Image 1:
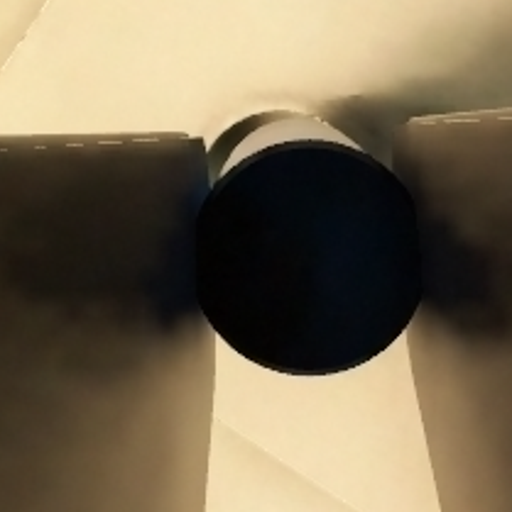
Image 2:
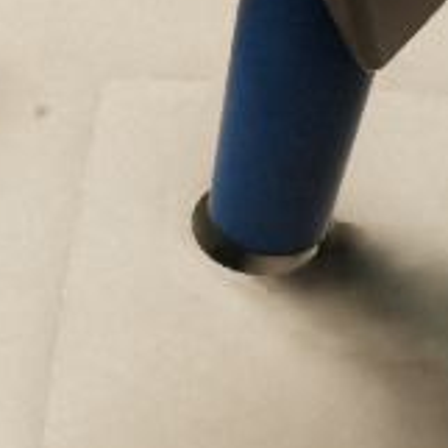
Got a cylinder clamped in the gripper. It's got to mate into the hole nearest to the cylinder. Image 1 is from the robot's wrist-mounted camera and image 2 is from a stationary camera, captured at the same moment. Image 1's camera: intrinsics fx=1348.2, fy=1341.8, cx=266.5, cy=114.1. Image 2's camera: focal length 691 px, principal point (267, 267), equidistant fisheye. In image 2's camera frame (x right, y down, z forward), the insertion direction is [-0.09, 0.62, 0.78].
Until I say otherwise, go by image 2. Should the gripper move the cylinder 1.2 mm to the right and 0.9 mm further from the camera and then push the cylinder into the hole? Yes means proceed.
No. That move goes the wrong way. Tilt the cylinder's rear end 3° to the left and 5° nearer to the camera, pivoting on its leading end. Shift the cylinder 1.2 mm to the left and 0.9 mm further from the camera. Then push it straight in.
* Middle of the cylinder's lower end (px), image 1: (296, 195)
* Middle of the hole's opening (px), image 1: (280, 193)
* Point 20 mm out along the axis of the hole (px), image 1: (286, 233)
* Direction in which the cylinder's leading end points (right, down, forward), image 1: [0.00, -0.03, 1.00]
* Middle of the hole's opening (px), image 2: (257, 222)
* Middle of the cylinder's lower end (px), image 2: (268, 215)
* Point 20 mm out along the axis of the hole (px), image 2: (272, 102)
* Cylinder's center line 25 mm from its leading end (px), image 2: (306, 44)
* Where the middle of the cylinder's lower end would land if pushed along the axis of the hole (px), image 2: (266, 229)
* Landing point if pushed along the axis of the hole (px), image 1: (295, 190)
